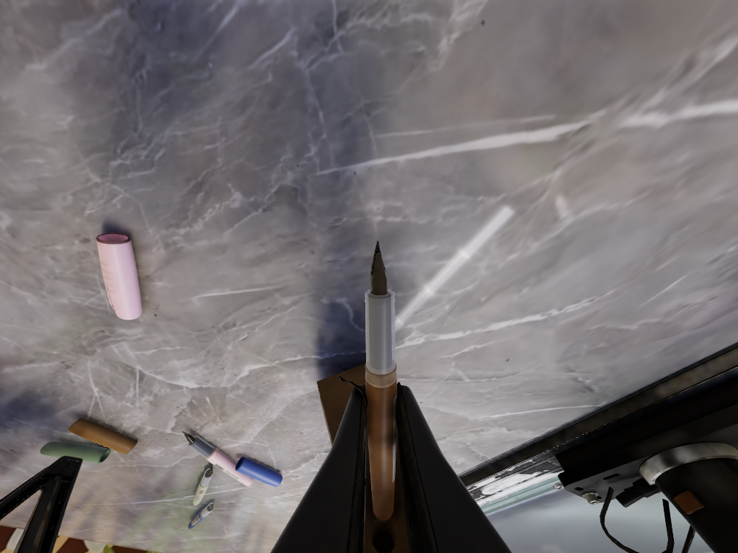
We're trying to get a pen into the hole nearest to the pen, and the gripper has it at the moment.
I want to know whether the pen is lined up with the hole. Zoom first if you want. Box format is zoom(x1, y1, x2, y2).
zoom(310, 393, 470, 553)
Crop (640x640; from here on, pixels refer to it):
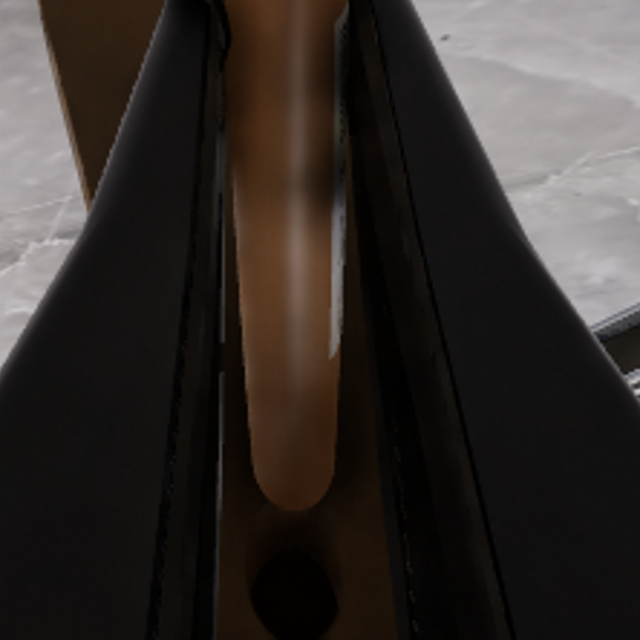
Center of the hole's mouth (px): [295, 564]
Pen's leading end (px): [293, 465]
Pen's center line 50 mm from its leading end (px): [288, 143]
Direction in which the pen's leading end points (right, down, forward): [0.03, 0.96, 0.28]
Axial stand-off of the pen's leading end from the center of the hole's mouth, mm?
Unclear from nearly end-on: probably 0 to 13 mm. A side view would settle it.
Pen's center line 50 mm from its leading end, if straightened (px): [298, 262]
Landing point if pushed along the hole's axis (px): [293, 474]
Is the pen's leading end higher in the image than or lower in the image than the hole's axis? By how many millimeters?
Higher, 7.2 mm
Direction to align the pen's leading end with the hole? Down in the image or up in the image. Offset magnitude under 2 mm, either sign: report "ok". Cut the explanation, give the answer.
Down
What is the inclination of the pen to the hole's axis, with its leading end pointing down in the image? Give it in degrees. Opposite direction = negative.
+12.3
